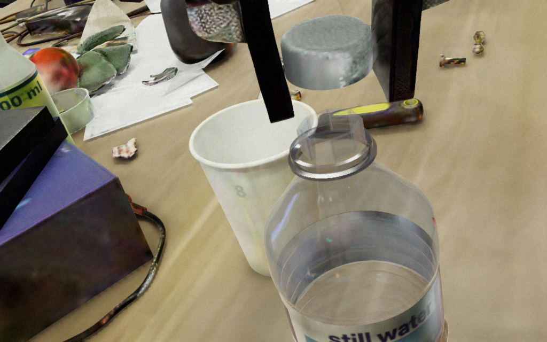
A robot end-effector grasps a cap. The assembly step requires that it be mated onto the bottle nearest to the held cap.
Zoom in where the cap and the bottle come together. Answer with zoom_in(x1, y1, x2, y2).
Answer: zoom_in(220, 0, 410, 190)
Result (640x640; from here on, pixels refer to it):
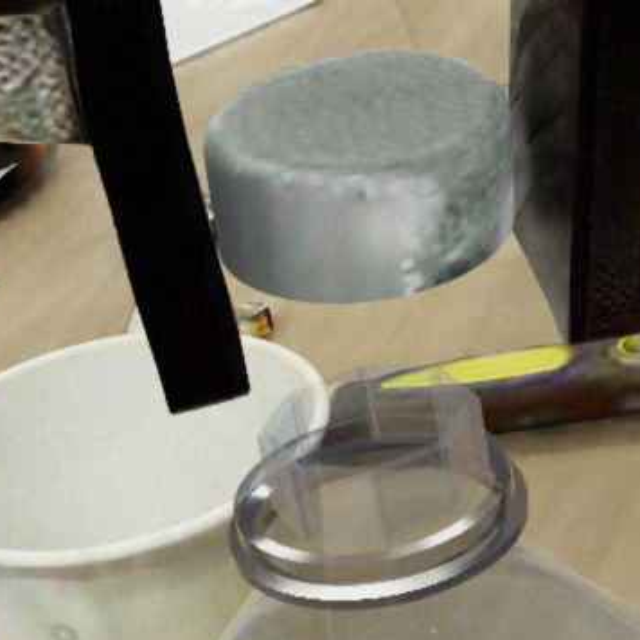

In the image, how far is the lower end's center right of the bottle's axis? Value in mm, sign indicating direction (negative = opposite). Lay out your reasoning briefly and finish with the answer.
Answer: Lower end at [364, 226], bottle at [366, 417]
Gap along the axis ≈ 21.9 mm
Pushed straight on, it lands at [403, 442]
Its miss has a component of 31.7 px right
Scale that way ≈ 10.71 px/mm
Offset = 31.7 / 10.71 = 3.0 mm
=> 3.0

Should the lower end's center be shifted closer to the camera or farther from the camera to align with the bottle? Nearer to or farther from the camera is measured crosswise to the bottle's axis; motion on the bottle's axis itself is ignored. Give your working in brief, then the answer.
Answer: Lower end at [364, 226], bottle at [366, 417]
Gap along the axis ≈ 21.9 mm
Pushed straight on, it lands at [403, 442]
Its miss has a component of 30.9 px closer to the camera
Scale that way ≈ 5.3 px/mm
Offset = 30.9 / 5.3 = 5.8 mm
=> farther

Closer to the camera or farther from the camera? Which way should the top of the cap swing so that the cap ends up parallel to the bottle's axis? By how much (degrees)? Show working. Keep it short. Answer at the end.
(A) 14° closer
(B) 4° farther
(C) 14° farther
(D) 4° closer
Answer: If it were straight, the cap would be seen about 66° from end-on
It's seen about 62° from end-on
Its top leans 66 - 62 = 4° closer to the camera, so its lower end points farther from the camera
=> B

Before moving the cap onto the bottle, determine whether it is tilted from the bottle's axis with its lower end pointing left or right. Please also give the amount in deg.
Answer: 3° left
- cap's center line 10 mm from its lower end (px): [351, 120]
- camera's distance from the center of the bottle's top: 18.8 cm
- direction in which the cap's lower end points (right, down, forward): [0.17, 0.78, 0.60]
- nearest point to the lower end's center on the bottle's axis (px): [326, 207]
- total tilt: 4°
